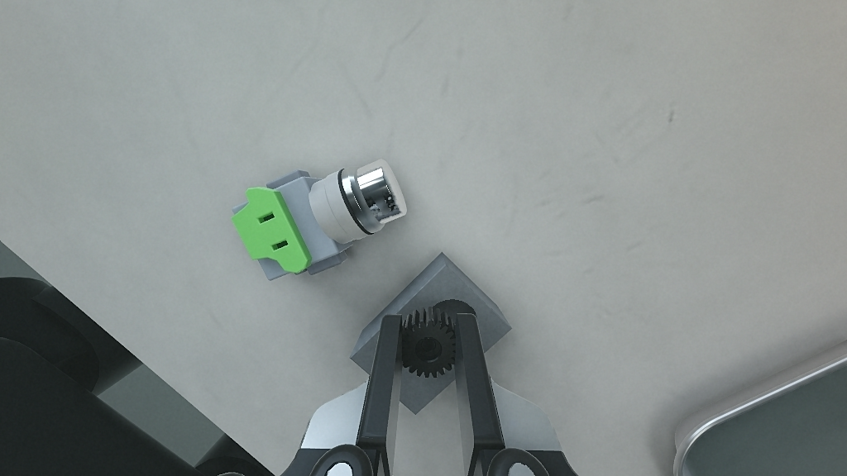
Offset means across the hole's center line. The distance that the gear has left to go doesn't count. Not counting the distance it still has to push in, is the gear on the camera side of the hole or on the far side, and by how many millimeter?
On the camera side, 3.9 mm.

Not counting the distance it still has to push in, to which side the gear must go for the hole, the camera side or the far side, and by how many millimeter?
To the far side, 3.9 mm.

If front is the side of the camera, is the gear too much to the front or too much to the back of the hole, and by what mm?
Too much to the front, 3.9 mm.

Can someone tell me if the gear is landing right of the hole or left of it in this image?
It's landing left of it.
